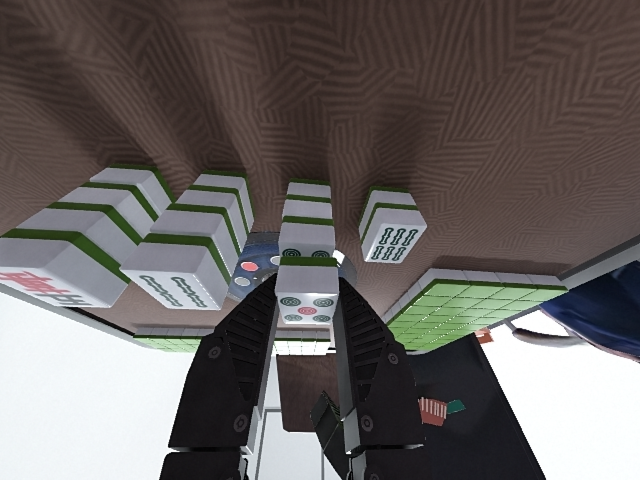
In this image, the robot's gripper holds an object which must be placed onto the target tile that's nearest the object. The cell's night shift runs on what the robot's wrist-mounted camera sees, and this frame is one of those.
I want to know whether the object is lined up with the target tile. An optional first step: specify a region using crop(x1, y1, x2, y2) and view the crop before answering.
crop(250, 210, 370, 330)
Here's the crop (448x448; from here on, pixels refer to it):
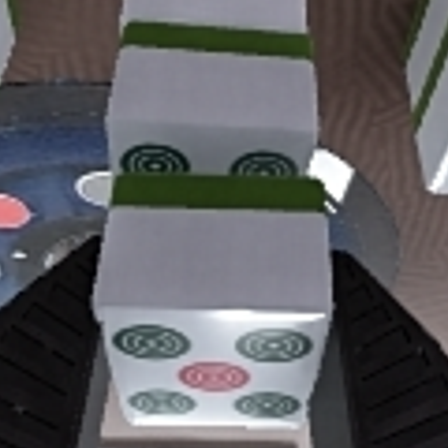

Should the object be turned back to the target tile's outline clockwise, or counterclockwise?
clockwise

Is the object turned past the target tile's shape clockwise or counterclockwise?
counterclockwise

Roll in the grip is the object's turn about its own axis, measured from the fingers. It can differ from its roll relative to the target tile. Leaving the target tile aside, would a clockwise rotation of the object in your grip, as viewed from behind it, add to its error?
No

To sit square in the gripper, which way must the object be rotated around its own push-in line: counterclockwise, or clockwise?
It must be rotated clockwise, by 5 degrees.

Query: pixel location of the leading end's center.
(221, 249)

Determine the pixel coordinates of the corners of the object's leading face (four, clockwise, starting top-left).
(113, 166), (326, 173), (303, 311), (140, 307)

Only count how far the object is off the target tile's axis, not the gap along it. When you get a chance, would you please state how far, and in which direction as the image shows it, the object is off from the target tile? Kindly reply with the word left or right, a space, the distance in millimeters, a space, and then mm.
right 3 mm

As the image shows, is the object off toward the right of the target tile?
Yes

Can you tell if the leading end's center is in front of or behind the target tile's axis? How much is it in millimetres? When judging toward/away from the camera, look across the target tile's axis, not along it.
7 mm behind

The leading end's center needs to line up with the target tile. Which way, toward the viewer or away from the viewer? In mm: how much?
7 mm toward

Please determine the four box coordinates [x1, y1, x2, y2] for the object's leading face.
[113, 166, 326, 311]

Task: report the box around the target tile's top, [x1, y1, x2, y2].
[103, 116, 322, 278]

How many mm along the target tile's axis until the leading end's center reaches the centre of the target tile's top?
4 mm

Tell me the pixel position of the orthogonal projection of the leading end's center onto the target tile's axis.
(205, 228)

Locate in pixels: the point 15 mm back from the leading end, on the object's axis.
(217, 321)

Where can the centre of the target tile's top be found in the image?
(206, 209)

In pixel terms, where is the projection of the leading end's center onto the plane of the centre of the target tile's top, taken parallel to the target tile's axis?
(222, 231)

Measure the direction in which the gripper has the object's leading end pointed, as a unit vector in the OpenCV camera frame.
[0.01, -0.73, 0.68]
